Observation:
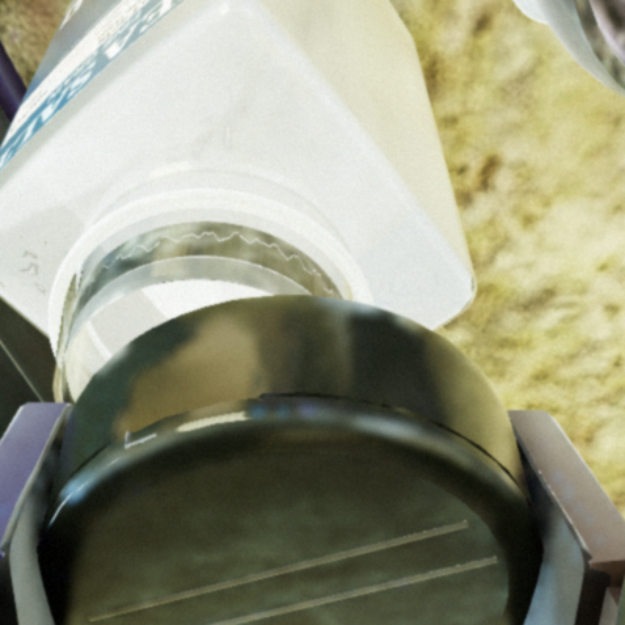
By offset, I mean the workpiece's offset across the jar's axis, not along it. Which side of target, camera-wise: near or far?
Near.

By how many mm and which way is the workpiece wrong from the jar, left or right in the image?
11.6 mm right

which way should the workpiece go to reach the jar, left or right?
left

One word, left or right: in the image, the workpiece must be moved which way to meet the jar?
left
